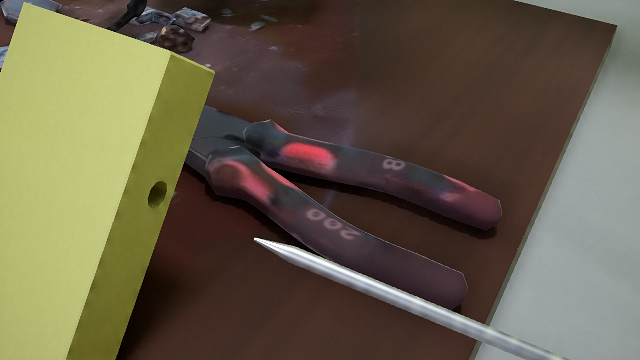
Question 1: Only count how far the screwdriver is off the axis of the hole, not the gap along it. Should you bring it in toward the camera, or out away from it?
In toward the camera
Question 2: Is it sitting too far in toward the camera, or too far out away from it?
Too far out away from it
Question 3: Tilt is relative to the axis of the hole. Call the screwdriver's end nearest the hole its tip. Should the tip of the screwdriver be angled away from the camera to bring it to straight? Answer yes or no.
yes
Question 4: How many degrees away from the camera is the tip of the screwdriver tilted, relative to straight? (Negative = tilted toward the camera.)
-21°
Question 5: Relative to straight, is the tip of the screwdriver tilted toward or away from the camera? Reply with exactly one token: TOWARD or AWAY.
TOWARD
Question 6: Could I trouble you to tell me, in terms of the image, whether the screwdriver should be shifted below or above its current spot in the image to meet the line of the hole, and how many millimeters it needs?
Above, 0.9 mm
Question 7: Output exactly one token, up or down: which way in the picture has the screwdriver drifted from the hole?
down
